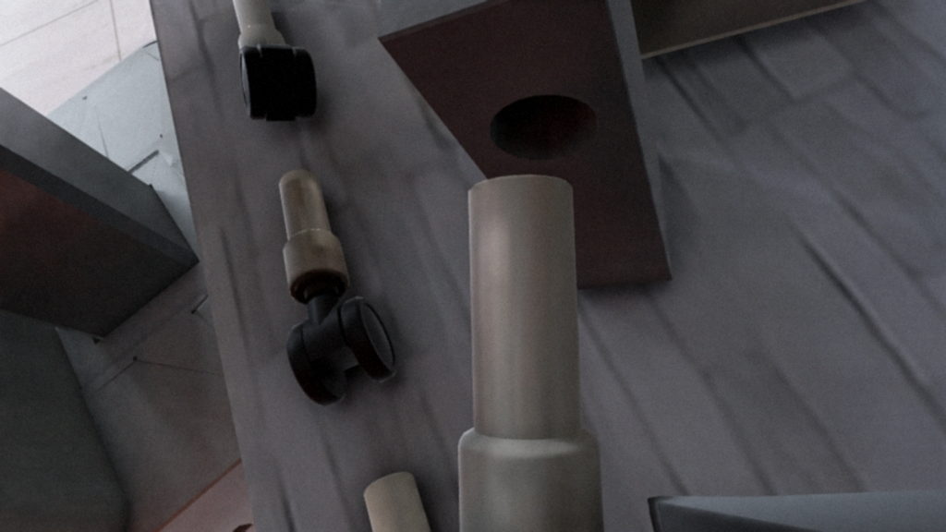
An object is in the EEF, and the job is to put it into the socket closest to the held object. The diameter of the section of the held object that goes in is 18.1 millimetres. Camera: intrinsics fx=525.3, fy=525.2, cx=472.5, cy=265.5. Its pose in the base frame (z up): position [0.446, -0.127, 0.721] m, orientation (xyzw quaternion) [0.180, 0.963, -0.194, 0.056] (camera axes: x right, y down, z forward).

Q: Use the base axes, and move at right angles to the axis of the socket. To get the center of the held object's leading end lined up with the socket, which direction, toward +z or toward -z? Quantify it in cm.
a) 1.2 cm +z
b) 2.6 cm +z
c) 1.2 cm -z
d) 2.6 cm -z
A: c
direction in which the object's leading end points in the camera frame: [-0.02, -0.99, 0.10]
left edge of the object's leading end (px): (468, 190)

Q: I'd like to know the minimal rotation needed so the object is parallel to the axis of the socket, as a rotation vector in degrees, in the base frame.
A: [14, -5, 0]
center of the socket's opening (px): (543, 130)
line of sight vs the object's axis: 76°
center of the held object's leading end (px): (519, 188)
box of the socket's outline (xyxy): [489, 94, 598, 159]

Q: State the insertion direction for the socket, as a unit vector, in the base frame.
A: [-0.35, -0.94, 0.00]

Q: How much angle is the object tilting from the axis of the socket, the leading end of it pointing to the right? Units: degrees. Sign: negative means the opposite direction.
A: -1
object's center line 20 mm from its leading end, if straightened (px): (520, 314)
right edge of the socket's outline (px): (598, 127)
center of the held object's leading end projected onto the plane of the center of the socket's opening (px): (518, 90)

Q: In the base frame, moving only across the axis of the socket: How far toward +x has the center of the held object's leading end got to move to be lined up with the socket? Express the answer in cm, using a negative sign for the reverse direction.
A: -0.3

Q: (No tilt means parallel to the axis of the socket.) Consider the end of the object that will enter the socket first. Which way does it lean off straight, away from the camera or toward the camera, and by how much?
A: Toward the camera, 15°

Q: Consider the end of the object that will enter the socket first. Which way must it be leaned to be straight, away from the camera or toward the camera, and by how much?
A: Away from the camera, 15°

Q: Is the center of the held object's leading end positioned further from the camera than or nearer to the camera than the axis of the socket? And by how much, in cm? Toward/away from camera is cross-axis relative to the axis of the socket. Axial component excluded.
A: 1.2 cm nearer

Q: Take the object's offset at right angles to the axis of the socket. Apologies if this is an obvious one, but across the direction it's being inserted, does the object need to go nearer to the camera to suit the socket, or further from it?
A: further
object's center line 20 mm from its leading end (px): (524, 319)
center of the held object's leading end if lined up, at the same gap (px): (545, 220)
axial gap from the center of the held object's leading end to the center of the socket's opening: 1.8 cm
